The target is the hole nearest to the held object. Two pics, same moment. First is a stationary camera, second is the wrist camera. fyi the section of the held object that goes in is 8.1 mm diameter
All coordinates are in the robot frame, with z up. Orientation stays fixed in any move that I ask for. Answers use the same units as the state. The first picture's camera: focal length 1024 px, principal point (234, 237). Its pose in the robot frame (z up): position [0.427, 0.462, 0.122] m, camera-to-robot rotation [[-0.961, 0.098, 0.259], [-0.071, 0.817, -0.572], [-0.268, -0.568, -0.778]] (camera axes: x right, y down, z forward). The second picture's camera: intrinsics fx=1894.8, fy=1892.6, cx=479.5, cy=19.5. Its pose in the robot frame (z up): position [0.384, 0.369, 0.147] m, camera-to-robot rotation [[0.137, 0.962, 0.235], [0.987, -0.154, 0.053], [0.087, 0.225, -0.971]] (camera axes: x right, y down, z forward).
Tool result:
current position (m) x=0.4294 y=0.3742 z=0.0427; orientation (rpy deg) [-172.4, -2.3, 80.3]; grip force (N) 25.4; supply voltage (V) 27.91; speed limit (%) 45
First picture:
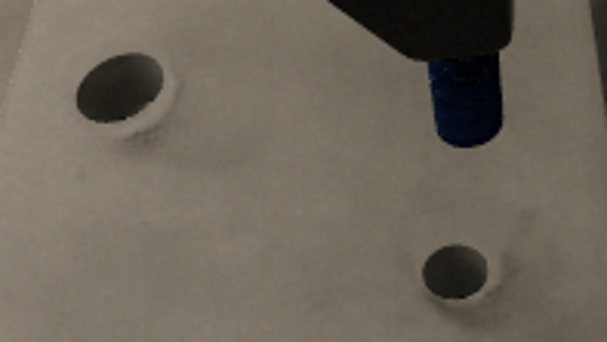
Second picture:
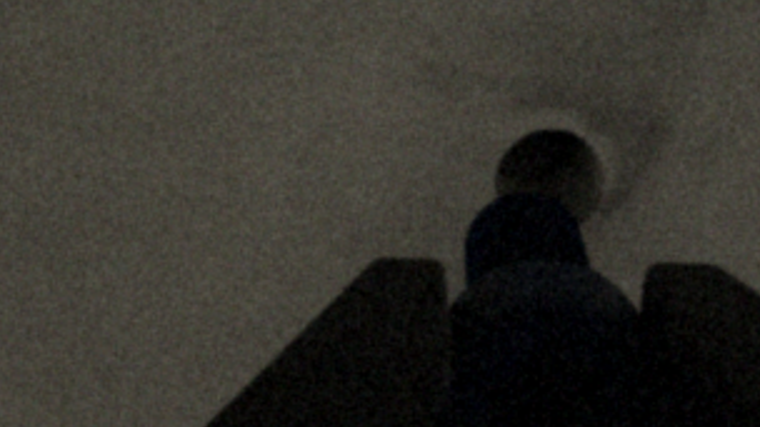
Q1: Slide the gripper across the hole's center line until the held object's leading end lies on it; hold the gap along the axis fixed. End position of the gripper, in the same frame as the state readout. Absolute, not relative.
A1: x=0.4339 y=0.3787 z=0.0427
